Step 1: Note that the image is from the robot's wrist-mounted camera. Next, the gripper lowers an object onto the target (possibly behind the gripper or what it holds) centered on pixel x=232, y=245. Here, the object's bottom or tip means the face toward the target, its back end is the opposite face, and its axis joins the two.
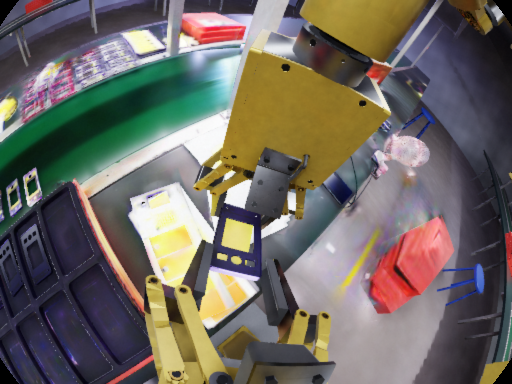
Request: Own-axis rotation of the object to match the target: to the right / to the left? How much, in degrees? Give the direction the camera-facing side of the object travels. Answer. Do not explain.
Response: 1 degree right

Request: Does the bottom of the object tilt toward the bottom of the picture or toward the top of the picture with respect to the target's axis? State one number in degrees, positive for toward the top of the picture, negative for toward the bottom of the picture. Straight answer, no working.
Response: -29

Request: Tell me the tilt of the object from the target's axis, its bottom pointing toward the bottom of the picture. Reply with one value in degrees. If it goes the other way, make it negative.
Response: 29

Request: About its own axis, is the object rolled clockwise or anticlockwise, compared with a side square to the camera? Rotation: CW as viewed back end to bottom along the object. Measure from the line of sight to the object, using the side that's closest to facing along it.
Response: Anticlockwise

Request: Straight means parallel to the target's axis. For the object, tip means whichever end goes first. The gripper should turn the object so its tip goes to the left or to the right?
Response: So the tip goes to the right.

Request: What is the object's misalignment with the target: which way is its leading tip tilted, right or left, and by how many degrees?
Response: Left, 6 degrees

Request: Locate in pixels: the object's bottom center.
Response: (237,238)

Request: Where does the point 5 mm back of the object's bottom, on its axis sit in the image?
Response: (238,235)

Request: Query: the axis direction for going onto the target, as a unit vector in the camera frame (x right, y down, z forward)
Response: [-0.27, 0.45, 0.85]

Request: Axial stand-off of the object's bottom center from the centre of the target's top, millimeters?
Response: Can't tell exactly at this size: about 23 to 52 mm. A closer look would help.

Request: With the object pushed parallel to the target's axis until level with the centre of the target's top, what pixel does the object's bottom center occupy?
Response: (231,246)

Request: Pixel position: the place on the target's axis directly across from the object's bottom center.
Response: (238,236)
